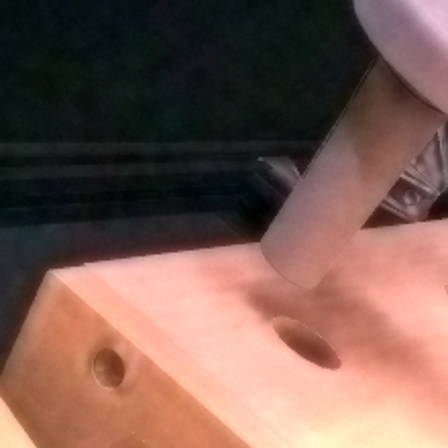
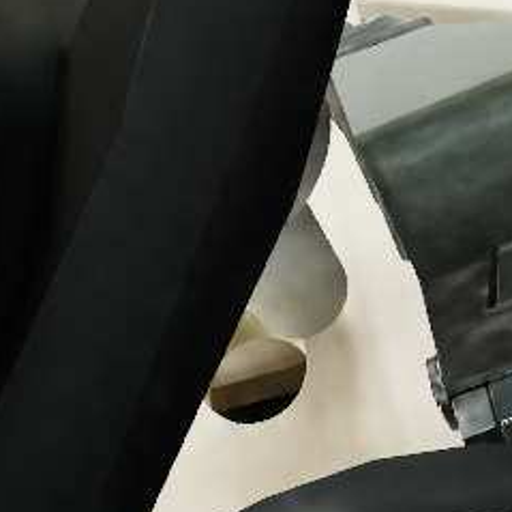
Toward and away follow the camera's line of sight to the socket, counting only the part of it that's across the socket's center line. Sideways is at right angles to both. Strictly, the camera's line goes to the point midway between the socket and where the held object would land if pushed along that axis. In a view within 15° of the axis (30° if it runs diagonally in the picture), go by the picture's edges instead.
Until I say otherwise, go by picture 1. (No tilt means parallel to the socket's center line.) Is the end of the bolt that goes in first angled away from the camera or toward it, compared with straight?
away
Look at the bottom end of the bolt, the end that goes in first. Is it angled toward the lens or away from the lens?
away
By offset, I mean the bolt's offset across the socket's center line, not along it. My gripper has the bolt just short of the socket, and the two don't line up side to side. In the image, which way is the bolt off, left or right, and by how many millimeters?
Left, 11.0 mm
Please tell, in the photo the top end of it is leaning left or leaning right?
right
